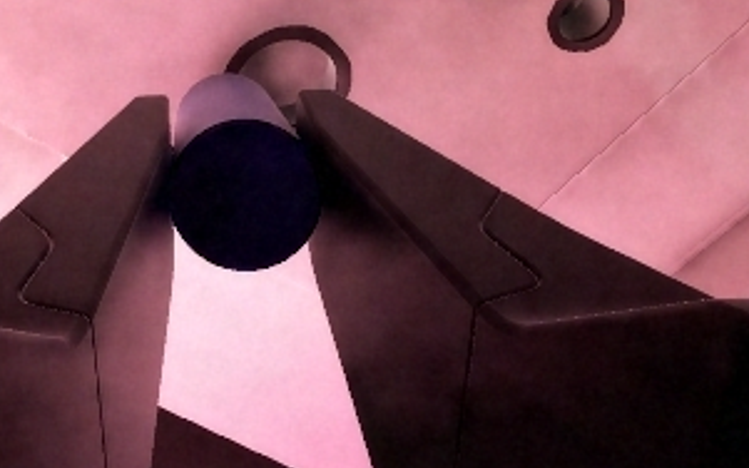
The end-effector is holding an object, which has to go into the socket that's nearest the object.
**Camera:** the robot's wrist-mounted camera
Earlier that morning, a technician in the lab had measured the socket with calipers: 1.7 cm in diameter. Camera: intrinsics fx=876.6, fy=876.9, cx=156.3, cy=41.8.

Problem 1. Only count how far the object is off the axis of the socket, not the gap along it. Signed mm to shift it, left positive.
-11.1 mm
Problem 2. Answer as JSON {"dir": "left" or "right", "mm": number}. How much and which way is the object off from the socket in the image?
{"dir": "left", "mm": 11.1}
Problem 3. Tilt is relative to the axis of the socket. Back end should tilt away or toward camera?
away
